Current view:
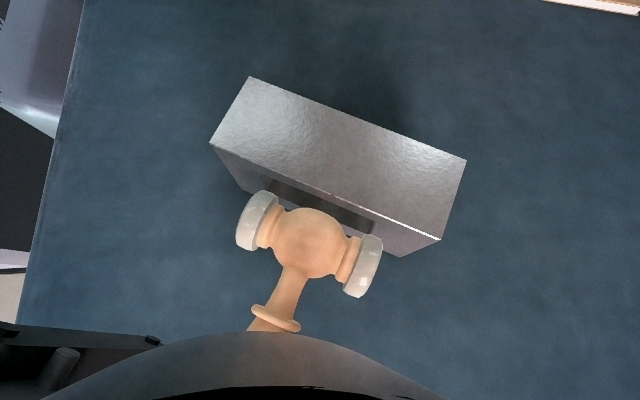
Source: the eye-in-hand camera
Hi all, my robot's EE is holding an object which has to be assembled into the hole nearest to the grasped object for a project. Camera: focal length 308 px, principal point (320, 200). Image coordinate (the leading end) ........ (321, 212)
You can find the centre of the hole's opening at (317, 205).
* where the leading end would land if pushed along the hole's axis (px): (325, 203)
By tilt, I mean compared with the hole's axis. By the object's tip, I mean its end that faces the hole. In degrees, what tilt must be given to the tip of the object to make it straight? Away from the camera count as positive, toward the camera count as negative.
-3°
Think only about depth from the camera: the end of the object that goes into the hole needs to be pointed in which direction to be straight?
Toward the camera
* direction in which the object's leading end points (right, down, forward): [0.39, -0.87, 0.32]
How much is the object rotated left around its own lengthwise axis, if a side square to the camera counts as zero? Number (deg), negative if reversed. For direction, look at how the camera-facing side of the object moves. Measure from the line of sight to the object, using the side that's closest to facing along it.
+4
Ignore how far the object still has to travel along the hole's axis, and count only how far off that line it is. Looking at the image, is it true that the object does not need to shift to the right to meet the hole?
Yes
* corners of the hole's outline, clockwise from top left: (256, 170), (381, 223), (369, 235), (266, 191)
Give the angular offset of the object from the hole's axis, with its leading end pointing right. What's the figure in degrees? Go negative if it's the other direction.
-1
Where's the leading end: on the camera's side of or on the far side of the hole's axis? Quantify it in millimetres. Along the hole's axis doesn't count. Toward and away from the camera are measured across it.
Hard to tell from this view: somewhere between 20.0 mm to the camera's side and 9.0 mm to the camera's side. A closer look or another angle would help.
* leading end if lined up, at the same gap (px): (313, 214)
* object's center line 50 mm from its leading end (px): (283, 299)
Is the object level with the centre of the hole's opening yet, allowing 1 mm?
no
